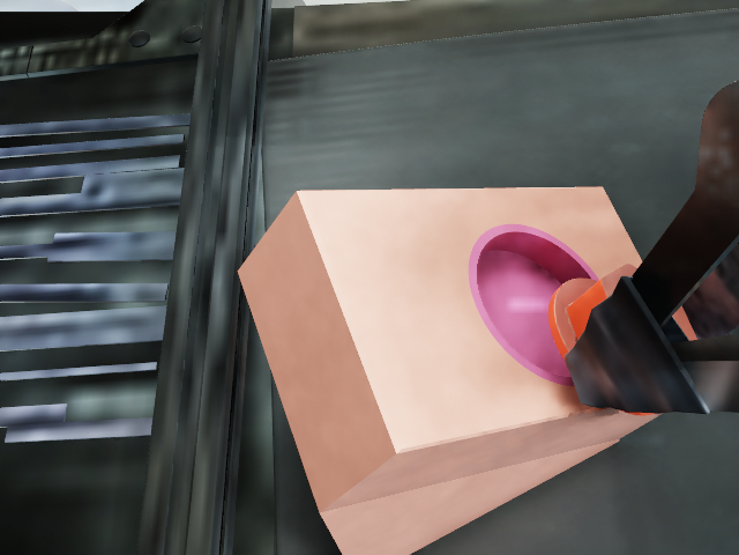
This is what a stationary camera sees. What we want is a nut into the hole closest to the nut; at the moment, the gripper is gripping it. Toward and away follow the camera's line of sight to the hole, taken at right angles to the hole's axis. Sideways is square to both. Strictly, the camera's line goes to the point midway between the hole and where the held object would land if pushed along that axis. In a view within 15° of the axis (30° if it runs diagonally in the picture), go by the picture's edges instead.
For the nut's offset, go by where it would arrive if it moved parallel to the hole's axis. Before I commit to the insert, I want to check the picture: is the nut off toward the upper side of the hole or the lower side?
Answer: It's off toward the lower side in the picture.
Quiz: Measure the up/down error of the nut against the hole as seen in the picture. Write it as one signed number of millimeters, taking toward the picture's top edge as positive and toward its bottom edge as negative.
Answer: -16.5 mm
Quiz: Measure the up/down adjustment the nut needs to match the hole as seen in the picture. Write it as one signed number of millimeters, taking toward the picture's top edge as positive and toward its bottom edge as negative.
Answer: +16.5 mm
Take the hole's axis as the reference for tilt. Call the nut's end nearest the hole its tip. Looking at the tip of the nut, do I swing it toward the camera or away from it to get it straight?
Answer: Away
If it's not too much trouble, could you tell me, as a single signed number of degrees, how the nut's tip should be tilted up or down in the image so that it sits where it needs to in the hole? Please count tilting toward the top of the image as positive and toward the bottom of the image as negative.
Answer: +3°
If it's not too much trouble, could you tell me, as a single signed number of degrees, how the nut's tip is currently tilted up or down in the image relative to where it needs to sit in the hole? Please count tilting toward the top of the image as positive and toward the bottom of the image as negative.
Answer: -3°
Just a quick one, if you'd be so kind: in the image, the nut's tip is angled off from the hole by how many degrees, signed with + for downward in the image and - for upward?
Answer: +3°
